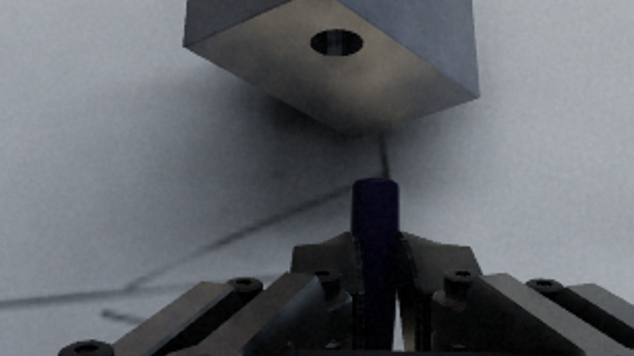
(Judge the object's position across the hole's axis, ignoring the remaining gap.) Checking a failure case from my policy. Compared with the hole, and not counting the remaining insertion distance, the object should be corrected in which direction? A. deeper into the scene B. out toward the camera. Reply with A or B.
B

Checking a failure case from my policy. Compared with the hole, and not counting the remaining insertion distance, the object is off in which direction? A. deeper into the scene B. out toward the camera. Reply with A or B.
A

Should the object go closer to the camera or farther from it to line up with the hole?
Closer

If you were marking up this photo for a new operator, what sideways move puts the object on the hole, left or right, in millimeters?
Left, 8.8 mm

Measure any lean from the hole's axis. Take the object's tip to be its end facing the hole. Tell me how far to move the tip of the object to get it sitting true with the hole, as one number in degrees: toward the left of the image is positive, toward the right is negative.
2°

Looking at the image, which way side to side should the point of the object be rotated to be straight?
Left

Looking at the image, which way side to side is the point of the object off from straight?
Right

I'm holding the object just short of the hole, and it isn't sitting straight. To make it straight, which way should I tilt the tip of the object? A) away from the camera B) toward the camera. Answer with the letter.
A

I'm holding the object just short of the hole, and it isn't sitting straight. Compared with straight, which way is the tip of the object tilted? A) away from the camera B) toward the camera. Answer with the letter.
B

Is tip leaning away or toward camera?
toward
